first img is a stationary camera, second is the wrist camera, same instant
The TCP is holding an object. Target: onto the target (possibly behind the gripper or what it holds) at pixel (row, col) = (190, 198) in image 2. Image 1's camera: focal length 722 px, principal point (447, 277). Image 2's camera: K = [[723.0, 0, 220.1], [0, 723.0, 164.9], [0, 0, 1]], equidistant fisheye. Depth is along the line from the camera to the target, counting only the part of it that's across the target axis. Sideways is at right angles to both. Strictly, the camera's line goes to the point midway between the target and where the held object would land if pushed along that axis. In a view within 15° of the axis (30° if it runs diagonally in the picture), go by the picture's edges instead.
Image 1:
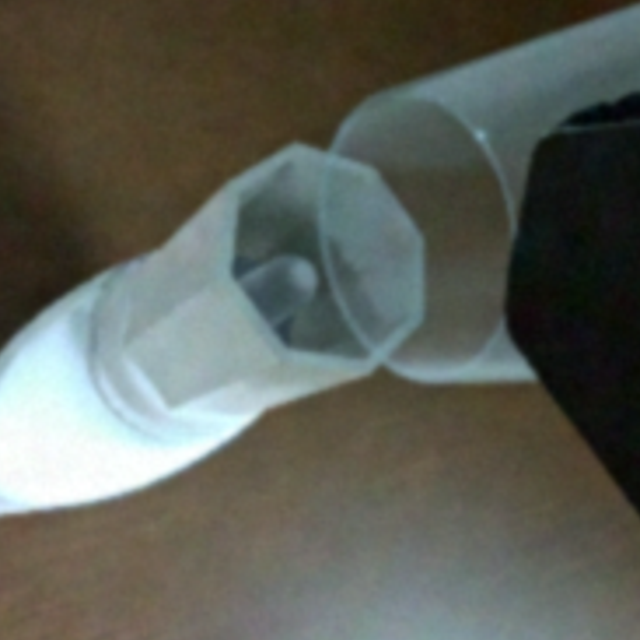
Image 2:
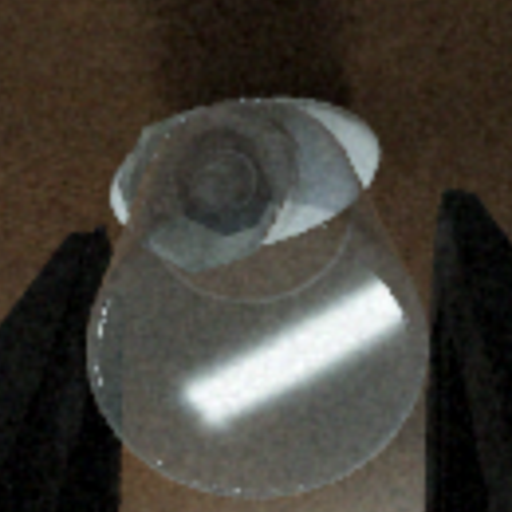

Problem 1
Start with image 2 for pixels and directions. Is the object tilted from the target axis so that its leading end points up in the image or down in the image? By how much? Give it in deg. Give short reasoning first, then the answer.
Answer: Leading end at (249, 205)
30 mm back along its center line: (254, 292)
If it were straight, that would be at (216, 230)
The difference has a component of 62.4 px down in the image
At about 9.45 px/mm, that's 62.4 / 9.45 = 6.6 mm
Its tail end leans asin(6.6 / 30) = 13° that way, so its leading end points up in the image
So: up, 13 degrees
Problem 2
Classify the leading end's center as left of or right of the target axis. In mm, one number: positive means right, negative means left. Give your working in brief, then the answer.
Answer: Leading end at (249, 205), target at (198, 190)
Gap along the axis ≈ 6.5 mm
Pushed straight on, it lands at (254, 201)
Its miss has a component of 56.6 px right
Scale that way ≈ 6.43 px/mm
Offset = 56.6 / 6.43 = 8.8 mm
So: +8.8
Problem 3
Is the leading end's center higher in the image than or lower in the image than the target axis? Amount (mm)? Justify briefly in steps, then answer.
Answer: Leading end at (249, 205), target at (198, 190)
Gap along the axis ≈ 6.5 mm
Pushed straight on, it lands at (254, 201)
Its miss has a component of 10.7 px down in the image
Scale that way ≈ 6.48 px/mm
Offset = 10.7 / 6.48 = 1.7 mm
So: lower, 1.7 mm
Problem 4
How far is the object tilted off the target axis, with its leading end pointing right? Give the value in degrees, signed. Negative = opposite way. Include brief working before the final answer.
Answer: Leading end at (249, 205)
30 mm back along its center line: (254, 292)
If it were straight, that would be at (216, 230)
The difference has a component of 37.0 px right
At about 9.52 px/mm, that's 37.0 / 9.52 = 3.9 mm
Its tail end leans asin(3.9 / 30) = 7° that way, so its leading end points left
So: -7
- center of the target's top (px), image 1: (331, 256)
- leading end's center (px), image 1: (432, 234)
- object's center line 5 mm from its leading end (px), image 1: (468, 228)
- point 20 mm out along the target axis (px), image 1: (443, 187)
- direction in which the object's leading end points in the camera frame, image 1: [-0.75, 0.09, 0.65]
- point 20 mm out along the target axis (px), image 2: (169, 200)
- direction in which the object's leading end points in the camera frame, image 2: [0.02, -0.25, 0.97]
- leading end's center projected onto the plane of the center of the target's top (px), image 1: (399, 252)
